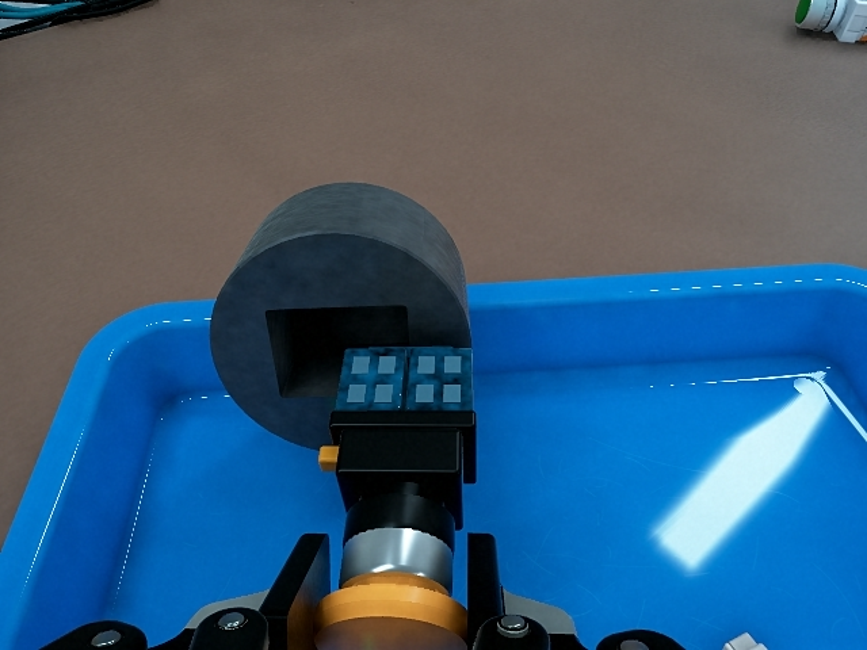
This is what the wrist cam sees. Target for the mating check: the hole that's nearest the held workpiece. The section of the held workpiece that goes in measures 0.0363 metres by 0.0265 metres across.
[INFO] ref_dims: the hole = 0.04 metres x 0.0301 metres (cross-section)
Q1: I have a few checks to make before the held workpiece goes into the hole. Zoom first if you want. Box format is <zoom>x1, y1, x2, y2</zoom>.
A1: <zoom>150, 120, 680, 650</zoom>
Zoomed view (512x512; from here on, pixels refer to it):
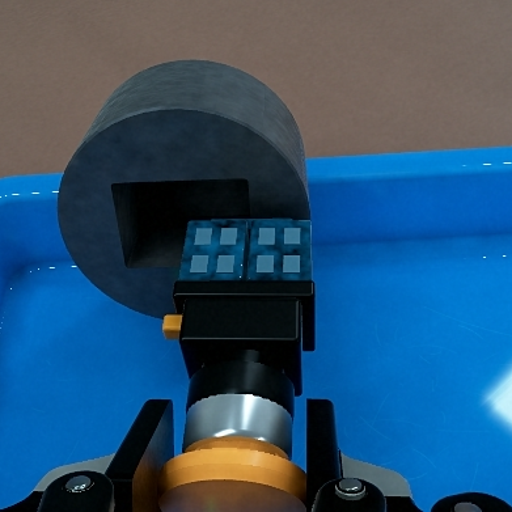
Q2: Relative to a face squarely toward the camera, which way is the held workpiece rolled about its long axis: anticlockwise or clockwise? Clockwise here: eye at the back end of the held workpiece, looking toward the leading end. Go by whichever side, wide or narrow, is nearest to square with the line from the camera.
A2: Anticlockwise
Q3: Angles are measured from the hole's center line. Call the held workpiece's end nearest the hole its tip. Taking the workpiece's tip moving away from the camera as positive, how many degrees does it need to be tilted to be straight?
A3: 17°
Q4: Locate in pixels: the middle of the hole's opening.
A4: (184, 225)
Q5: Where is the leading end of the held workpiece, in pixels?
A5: (253, 235)
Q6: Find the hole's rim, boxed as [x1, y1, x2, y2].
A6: [110, 178, 253, 268]
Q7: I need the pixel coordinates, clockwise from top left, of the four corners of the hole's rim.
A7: (110, 183), (247, 178), (253, 264), (125, 268)
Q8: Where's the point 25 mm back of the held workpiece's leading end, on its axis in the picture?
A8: (248, 305)
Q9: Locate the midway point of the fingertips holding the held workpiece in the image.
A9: (239, 438)
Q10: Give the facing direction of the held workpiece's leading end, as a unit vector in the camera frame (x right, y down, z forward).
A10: [0.04, -0.72, 0.69]
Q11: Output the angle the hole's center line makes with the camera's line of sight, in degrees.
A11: 32
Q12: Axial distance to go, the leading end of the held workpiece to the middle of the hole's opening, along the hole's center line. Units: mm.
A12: 3.1 mm
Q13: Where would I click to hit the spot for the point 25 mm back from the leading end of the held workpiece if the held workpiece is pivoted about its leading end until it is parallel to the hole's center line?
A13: (250, 286)
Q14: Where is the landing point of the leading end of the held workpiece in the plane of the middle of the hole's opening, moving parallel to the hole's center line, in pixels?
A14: (253, 230)
